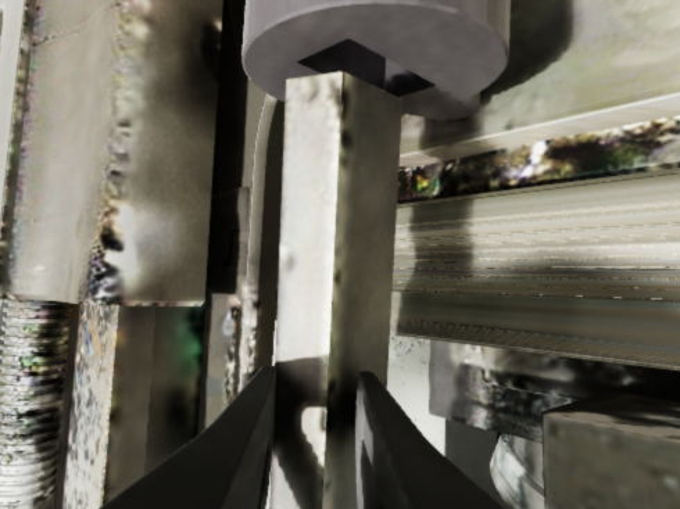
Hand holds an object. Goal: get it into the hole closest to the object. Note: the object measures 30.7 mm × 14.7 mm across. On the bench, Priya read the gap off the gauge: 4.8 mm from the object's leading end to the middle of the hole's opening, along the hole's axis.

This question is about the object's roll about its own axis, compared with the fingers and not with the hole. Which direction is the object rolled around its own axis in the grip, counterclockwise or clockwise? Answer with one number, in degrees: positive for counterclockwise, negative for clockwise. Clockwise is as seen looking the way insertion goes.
+33
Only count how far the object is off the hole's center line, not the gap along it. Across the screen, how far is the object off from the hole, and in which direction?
4.7 mm to the left
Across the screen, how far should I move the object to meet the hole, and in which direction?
4.7 mm to the right
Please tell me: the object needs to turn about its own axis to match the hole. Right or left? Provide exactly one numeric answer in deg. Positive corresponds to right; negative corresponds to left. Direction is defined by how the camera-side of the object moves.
-14
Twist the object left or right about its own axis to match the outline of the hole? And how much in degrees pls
14° left
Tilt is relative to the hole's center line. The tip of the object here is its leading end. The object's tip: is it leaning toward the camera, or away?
toward
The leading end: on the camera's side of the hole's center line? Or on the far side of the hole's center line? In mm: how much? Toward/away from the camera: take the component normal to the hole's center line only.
2.4 mm to the camera's side
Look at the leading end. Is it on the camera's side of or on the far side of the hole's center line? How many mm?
2.4 mm to the camera's side
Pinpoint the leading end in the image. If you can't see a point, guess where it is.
(348, 89)
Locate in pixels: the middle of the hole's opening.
(369, 74)
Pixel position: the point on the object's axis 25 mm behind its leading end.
(343, 195)
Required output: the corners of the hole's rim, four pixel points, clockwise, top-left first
(296, 62), (348, 38), (437, 85), (384, 101)
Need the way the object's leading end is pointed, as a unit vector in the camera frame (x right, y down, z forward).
[0.04, -1.00, -0.07]
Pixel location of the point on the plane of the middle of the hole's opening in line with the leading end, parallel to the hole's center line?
(349, 69)
